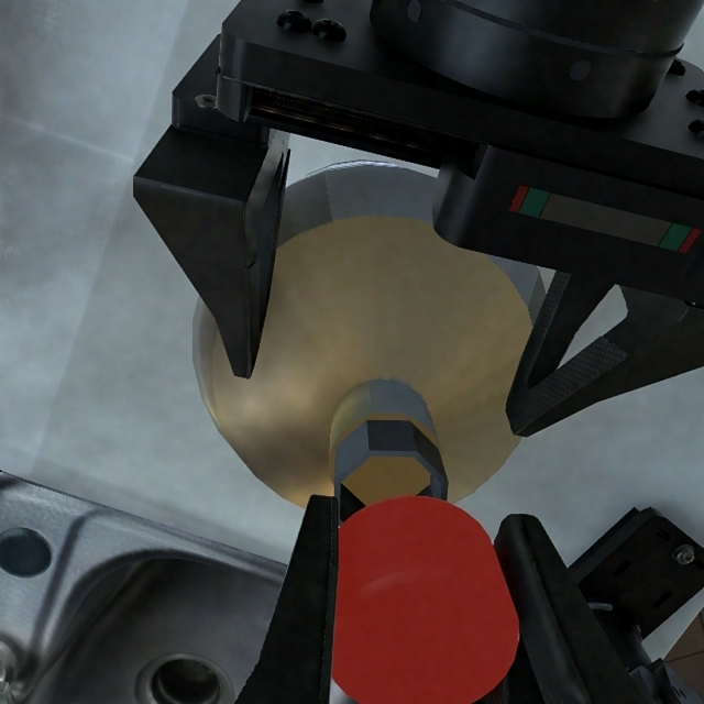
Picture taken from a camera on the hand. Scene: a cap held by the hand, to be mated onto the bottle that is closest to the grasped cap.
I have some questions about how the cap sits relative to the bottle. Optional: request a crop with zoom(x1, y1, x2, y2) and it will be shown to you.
zoom(280, 394, 590, 704)
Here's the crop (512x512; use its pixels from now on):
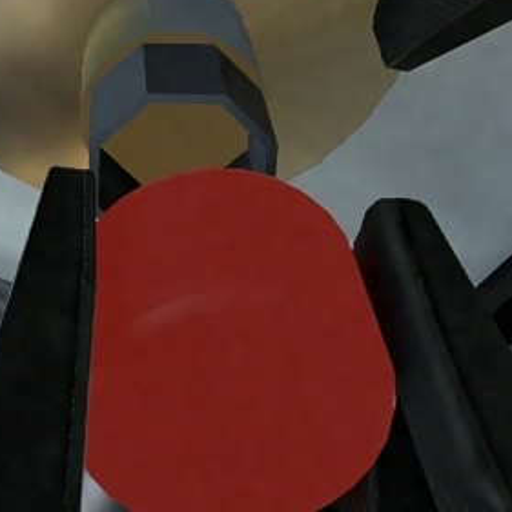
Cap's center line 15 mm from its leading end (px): (226, 382)
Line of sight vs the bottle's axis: 32 degrees
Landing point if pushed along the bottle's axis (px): (195, 178)
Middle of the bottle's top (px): (182, 179)
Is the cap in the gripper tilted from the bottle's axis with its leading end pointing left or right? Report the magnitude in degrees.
0 degrees
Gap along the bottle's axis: 21.4 mm
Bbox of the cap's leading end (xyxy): [72, 162, 350, 385]
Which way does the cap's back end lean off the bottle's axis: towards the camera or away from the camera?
Away
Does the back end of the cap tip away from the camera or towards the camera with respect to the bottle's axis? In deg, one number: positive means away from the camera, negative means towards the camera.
4
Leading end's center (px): (211, 279)
